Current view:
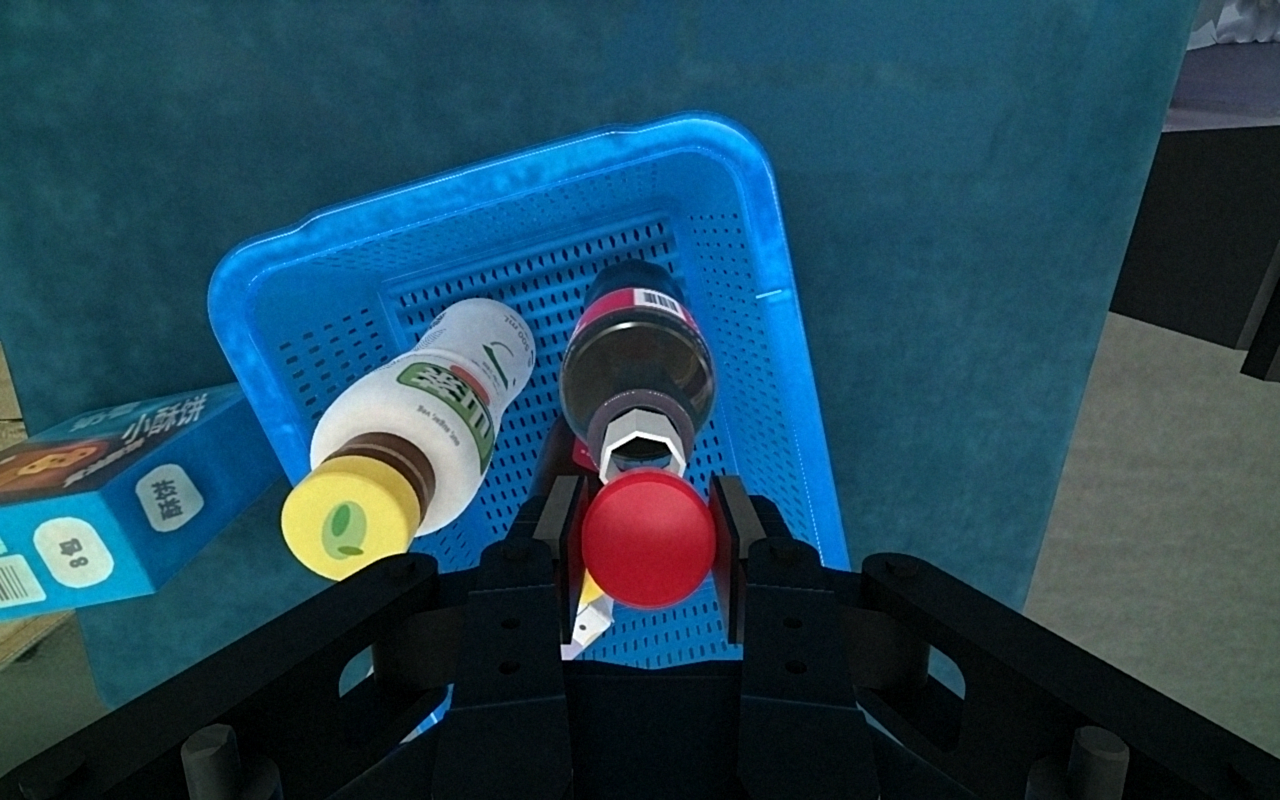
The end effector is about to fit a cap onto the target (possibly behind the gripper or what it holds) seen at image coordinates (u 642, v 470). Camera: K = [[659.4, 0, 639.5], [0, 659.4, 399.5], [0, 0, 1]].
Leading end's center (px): (647, 527)
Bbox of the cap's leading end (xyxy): [587, 467, 707, 588]
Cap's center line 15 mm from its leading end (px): (648, 537)
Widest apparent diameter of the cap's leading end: 122 px
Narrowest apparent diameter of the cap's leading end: 120 px
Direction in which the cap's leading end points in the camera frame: [0.00, 0.04, 1.00]
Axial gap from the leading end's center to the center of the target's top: 27 mm
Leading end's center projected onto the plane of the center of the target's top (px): (644, 479)
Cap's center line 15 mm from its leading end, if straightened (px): (649, 561)
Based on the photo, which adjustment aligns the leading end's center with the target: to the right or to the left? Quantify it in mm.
0 mm
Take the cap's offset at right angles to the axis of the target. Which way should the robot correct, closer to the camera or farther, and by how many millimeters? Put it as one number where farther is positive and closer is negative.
-3 mm
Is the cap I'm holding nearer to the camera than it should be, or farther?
It's farther than it should be.
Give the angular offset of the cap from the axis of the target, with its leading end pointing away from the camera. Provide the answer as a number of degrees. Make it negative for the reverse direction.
22
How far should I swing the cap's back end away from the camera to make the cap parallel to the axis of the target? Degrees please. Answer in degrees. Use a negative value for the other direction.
22
